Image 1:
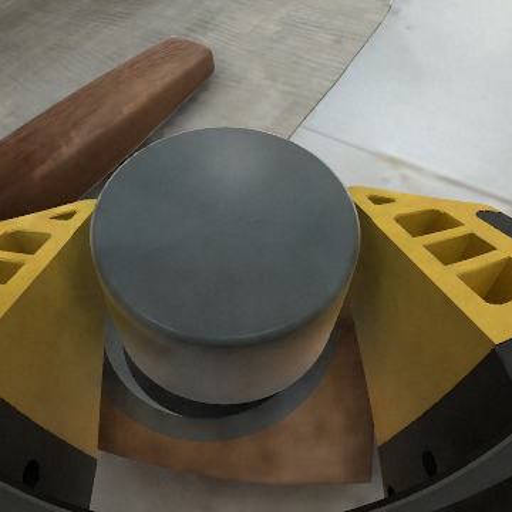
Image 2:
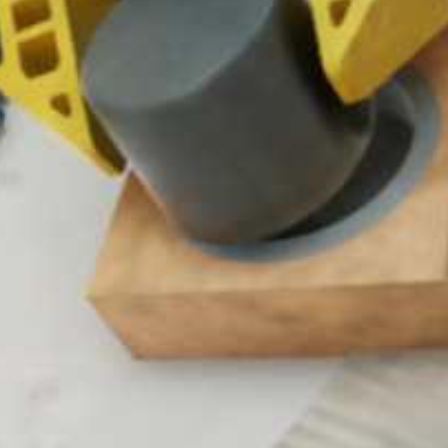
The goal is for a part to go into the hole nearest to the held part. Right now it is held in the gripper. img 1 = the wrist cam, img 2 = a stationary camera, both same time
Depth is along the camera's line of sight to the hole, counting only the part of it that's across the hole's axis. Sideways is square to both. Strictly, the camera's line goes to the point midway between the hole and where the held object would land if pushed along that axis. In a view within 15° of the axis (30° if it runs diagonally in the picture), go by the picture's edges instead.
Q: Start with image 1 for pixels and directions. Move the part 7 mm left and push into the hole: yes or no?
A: No. Swing the part's upper end 9 degrees left, pivoting on its lower end. Then make that move, and push it straight in.
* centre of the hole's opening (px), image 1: (204, 315)
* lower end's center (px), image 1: (224, 300)
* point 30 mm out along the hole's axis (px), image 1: (179, 276)
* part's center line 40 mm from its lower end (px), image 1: (225, 223)
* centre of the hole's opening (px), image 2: (295, 143)
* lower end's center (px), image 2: (264, 144)
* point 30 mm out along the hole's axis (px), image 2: (255, 54)
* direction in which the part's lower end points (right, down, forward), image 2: [0.35, 0.60, 0.72]
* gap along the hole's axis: 5 mm
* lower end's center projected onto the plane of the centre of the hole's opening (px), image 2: (271, 157)
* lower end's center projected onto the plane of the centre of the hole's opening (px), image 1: (226, 305)
